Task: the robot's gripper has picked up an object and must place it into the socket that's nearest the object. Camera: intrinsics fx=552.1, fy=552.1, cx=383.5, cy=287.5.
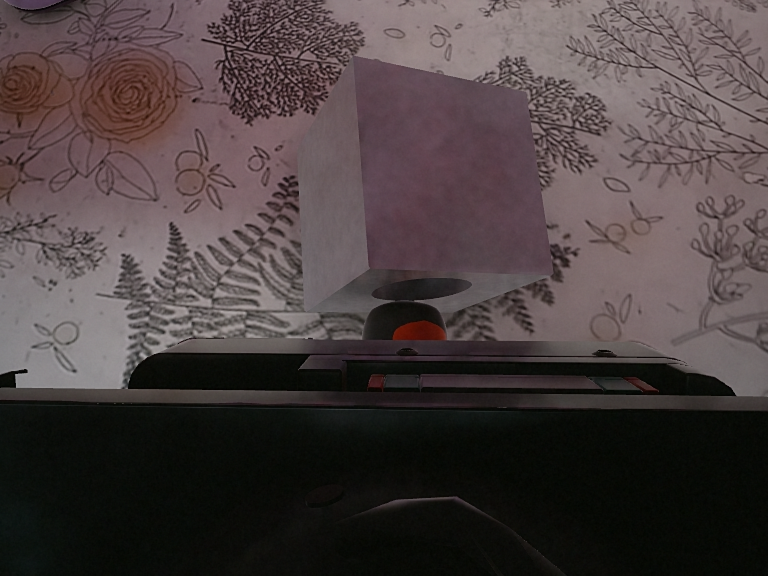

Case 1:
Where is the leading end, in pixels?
(403, 302)
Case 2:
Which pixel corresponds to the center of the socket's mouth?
(421, 290)
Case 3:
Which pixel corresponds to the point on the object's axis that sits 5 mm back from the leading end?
(404, 321)
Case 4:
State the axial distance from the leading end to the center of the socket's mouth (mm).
2.5 mm
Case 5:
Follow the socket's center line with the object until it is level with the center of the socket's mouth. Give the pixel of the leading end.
(403, 293)
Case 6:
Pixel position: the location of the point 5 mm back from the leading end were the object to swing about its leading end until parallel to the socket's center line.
(405, 321)
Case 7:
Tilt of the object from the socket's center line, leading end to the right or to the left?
right
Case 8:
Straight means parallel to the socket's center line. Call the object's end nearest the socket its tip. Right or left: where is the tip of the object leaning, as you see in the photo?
right
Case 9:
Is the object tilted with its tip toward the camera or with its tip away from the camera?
It's tilted 2° with its tip away from the camera.
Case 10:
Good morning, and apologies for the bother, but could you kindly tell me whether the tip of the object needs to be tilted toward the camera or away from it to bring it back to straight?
Toward
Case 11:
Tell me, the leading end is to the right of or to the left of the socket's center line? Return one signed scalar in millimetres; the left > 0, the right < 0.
4.9
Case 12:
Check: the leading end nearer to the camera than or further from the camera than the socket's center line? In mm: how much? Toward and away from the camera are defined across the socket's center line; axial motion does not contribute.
further, 2.4 mm
